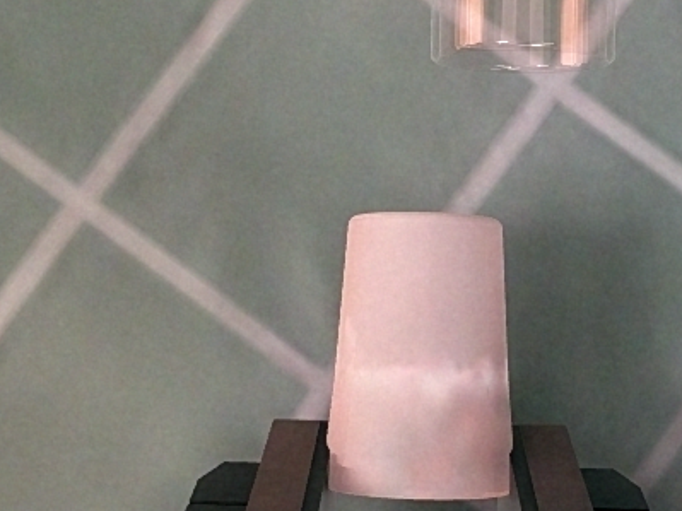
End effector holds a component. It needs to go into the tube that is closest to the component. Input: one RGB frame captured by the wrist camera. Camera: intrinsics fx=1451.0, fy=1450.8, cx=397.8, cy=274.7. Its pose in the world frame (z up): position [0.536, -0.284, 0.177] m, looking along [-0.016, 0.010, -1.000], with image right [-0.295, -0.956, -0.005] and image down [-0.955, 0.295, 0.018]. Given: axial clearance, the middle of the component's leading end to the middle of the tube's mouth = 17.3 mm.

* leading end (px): (425, 218)
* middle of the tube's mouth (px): (522, 61)
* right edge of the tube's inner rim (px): (606, 62)
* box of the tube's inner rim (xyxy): [438, 49, 606, 71]
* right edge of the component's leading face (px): (502, 219)
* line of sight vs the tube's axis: 83°
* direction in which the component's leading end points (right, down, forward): [0.03, -1.00, 0.05]
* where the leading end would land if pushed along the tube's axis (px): (429, 50)
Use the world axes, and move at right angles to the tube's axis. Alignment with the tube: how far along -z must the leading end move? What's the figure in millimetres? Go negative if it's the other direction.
6.8
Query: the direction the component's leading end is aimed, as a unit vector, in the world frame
[0.95, -0.32, -0.07]
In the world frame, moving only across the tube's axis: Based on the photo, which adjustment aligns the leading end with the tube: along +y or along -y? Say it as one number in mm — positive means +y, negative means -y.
-9.7
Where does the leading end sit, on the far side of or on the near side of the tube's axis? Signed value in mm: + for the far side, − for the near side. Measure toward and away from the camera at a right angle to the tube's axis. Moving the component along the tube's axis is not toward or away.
-7.3
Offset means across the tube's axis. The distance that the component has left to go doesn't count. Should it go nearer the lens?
No
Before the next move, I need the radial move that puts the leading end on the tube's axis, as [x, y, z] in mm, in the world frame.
[-3.2, -9.7, -6.8]
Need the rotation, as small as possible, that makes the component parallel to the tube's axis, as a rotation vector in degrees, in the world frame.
[-1, -4, 0]
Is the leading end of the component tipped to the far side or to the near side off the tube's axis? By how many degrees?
4° to the far side
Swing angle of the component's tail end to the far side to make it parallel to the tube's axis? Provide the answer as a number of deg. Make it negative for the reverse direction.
4
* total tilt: 4°
